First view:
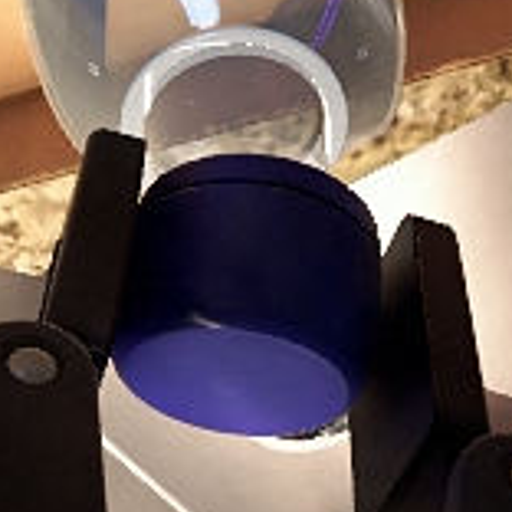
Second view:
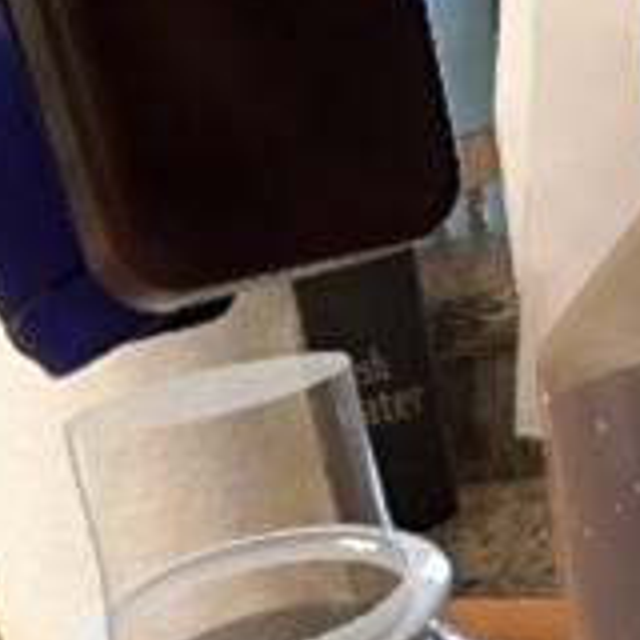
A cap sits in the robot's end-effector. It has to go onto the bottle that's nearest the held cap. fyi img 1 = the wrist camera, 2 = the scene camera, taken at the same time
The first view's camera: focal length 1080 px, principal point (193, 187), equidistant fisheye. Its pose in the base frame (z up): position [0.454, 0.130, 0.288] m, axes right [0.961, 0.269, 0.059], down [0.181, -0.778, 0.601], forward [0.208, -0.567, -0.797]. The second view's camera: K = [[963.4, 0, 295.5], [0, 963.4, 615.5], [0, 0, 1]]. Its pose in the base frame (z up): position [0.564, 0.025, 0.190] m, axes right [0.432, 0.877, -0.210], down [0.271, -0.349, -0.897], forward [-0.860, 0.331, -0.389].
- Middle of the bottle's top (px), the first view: (247, 208)
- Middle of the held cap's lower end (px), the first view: (258, 228)
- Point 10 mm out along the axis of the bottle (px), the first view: (255, 258)
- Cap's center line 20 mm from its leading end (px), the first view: (237, 370)
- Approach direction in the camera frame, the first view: [-0.06, -0.60, 0.80]
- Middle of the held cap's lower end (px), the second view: (214, 276)
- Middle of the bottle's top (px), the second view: (205, 389)
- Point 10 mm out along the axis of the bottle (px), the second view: (172, 257)
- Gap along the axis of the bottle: 8 mm
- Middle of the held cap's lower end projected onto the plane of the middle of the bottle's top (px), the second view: (238, 378)
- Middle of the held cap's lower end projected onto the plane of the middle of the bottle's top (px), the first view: (251, 189)
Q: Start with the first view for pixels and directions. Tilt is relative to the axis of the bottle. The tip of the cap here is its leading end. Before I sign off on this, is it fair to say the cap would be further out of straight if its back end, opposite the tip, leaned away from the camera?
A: Yes
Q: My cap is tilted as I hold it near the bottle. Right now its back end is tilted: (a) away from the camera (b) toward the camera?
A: a
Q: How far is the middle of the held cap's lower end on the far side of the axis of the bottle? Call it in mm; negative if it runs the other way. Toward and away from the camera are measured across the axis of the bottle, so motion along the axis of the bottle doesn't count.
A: -3
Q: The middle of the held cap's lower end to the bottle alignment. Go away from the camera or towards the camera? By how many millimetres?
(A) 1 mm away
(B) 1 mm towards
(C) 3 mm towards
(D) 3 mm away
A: D
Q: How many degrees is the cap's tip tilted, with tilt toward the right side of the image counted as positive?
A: 14°
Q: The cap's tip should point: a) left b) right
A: a
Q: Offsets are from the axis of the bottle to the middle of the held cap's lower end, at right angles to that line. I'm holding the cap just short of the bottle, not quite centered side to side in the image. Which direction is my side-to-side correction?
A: Leftward.
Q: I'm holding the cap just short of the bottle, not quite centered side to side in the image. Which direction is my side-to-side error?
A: Rightward.
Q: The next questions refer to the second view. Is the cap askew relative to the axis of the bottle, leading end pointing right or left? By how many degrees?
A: Right, 19 degrees
